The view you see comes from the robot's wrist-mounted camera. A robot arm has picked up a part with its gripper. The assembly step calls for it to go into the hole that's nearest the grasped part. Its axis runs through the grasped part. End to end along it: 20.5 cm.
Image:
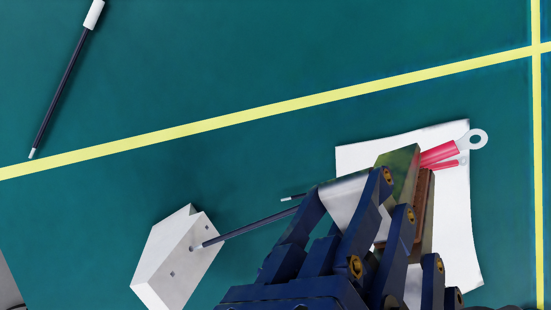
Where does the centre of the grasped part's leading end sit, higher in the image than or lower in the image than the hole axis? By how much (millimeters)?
0 mm

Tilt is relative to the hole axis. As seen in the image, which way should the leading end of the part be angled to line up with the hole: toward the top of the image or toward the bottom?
top

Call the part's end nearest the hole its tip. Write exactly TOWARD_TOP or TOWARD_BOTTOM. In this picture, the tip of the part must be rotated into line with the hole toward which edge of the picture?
TOWARD_TOP
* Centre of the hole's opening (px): [191, 248]
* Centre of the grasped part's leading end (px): [194, 248]
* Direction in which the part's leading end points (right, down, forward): [-0.80, 0.39, 0.46]
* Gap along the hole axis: 2 mm
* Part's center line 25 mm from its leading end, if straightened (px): [219, 241]
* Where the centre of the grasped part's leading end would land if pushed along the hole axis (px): [192, 249]
